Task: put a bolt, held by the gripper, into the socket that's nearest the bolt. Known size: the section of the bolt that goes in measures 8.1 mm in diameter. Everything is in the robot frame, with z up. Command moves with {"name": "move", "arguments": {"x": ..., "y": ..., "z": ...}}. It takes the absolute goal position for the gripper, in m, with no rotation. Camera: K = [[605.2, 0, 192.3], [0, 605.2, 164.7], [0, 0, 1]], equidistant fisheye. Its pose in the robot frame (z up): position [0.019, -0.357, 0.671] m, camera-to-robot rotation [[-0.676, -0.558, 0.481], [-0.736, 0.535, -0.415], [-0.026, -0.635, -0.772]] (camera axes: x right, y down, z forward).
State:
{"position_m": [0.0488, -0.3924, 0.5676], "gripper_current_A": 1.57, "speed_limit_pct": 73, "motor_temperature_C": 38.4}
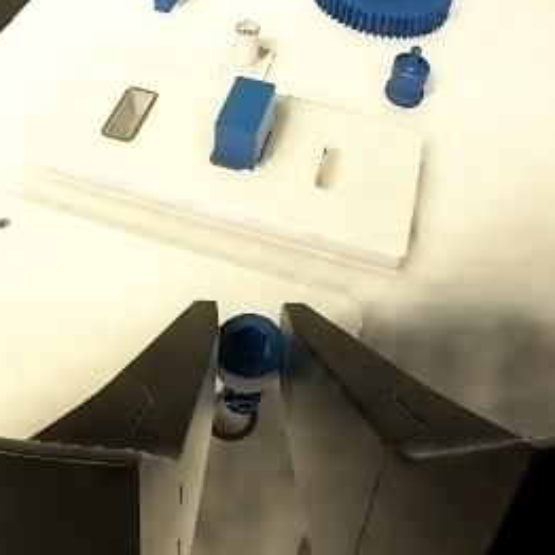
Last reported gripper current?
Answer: 1.57 A
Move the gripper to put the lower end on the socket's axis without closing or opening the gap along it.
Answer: {"name": "move", "arguments": {"x": 0.0494, "y": -0.3900, "z": 0.5676}}
